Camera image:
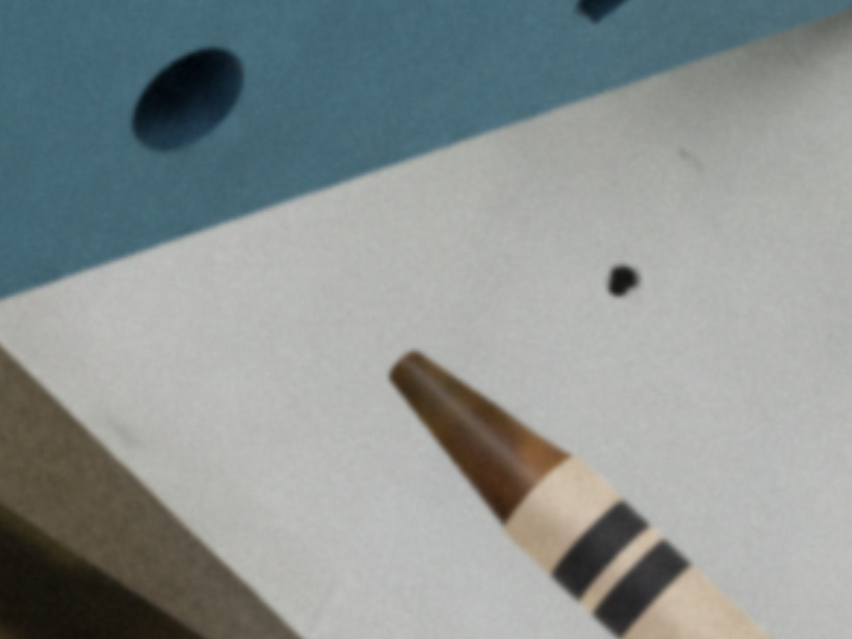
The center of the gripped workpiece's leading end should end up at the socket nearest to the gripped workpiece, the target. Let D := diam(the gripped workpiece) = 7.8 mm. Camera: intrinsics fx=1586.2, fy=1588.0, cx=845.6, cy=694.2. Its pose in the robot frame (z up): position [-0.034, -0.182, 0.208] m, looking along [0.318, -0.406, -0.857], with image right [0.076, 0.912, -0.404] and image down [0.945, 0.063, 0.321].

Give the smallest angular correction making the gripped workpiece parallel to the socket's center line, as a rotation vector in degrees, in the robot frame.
[5, -5, 0]
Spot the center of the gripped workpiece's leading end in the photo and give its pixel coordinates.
[401, 363]
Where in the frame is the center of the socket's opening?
[189, 100]
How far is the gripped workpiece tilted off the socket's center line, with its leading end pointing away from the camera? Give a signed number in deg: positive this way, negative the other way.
-6
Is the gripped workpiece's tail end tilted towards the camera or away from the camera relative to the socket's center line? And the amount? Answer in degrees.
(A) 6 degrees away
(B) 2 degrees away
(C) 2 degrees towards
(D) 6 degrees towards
A
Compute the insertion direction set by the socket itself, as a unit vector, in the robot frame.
[-0.73, -0.68, 0.00]
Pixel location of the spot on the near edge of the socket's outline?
[162, 70]
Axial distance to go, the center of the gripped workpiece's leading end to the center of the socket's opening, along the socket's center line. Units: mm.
26 mm
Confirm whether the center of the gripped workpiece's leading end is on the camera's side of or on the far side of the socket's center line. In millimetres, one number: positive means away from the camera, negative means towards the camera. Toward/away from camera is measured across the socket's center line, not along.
-2
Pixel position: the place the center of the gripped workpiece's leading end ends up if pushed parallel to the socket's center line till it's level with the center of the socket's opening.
[163, 105]
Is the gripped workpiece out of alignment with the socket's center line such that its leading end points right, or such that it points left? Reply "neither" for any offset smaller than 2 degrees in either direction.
left
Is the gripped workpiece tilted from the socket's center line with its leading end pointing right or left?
left
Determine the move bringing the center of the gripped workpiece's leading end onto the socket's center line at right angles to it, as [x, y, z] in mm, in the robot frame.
[-0.3, 0.3, -2.2]
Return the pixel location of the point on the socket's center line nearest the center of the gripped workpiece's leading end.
[423, 354]
